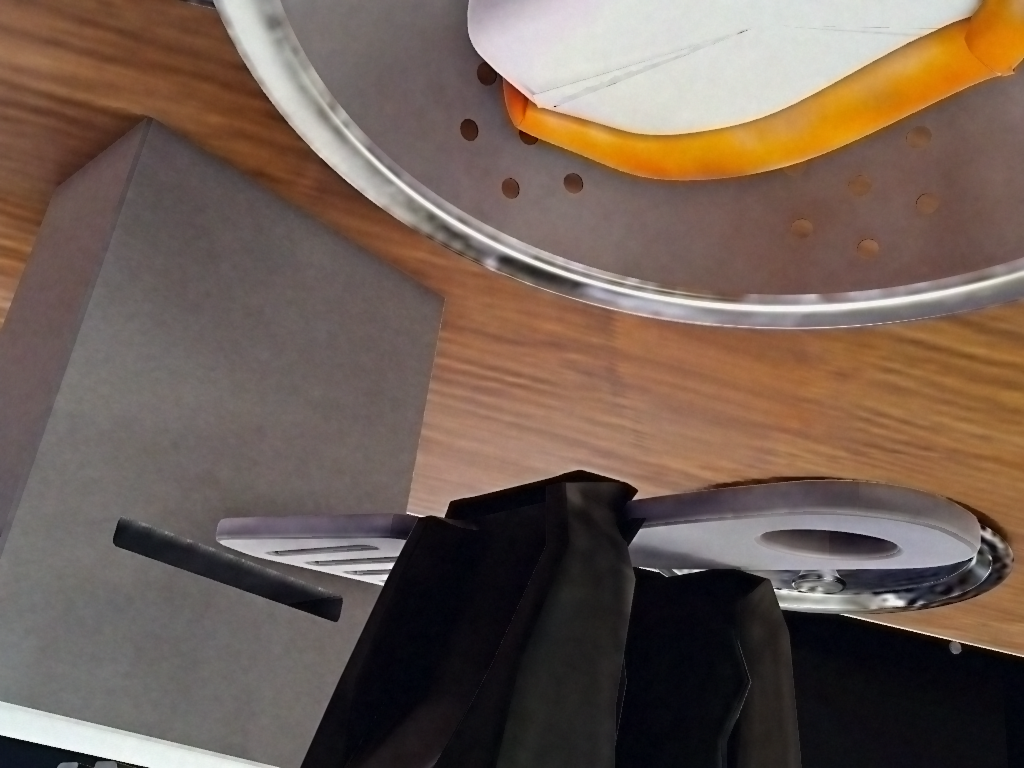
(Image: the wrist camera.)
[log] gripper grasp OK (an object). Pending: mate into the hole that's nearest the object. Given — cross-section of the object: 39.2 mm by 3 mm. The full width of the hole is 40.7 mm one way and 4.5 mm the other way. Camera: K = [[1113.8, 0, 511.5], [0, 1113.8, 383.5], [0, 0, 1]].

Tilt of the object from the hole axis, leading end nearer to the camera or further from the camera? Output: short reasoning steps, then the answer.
If it were straight, the object would be seen about 36° from end-on
It's seen about 33° from end-on
Its back end leans 36 - 33 = 3° nearer to the camera, so its leading end points further from the camera
=> Further
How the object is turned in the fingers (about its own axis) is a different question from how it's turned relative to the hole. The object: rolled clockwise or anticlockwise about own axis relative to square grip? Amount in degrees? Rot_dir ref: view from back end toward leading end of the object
10 deg anticlockwise
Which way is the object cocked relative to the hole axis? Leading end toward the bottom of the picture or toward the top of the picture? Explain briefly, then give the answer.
Leading end at [310, 559]
50 mm back along its center line: [547, 545]
If it were straight, that would be at [558, 508]
The difference has a component of 33.8 px toward the bottom of the picture
At about 8.51 px/mm, that's 33.8 / 8.51 = 4.0 mm
Its back end leans asin(4.0 / 50) = 5° that way, so its leading end points toward the top of the picture
=> Up
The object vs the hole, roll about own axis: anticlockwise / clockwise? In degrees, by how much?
6 deg anticlockwise
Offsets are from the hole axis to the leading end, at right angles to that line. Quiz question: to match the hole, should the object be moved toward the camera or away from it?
Toward it
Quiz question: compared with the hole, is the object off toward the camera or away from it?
Away from it
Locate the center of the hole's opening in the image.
[236, 572]
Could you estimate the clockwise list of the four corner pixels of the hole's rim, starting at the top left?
[120, 514], [344, 596], [338, 623], [110, 544]
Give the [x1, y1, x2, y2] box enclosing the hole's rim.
[110, 514, 344, 623]
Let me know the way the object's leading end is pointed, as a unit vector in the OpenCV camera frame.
[-0.69, 0.15, 0.71]
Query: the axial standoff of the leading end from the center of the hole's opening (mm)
10.6
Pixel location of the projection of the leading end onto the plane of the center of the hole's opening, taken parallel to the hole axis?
[270, 568]
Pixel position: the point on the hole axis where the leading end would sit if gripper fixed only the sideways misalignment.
[276, 564]
